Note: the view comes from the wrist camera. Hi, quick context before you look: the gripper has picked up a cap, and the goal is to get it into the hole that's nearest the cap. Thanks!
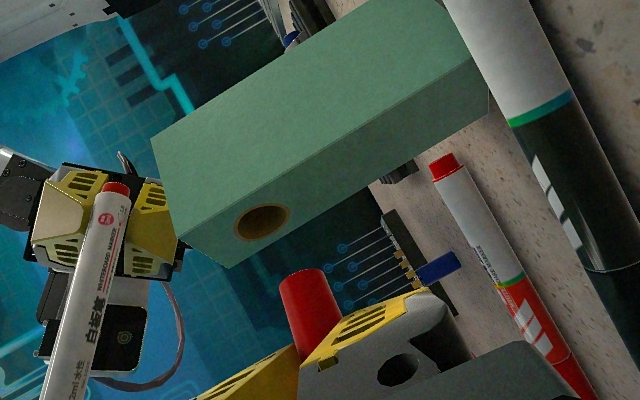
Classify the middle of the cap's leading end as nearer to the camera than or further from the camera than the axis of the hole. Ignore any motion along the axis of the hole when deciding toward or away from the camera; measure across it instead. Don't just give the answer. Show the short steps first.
Leading end at (301, 281), hole at (261, 222)
Gap along the axis ≈ 21.3 mm
Pushed straight in, it lands at (279, 230)
Its miss has a component of 14.6 px further from the camera
Scale that way ≈ 1.59 px/mm
Offset = 14.6 / 1.59 = 9.2 mm
Answer: further
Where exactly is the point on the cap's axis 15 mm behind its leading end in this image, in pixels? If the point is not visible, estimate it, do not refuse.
(316, 323)
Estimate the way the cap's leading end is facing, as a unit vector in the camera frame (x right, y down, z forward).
[-0.33, -0.75, 0.57]
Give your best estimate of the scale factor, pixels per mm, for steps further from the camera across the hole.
1.7
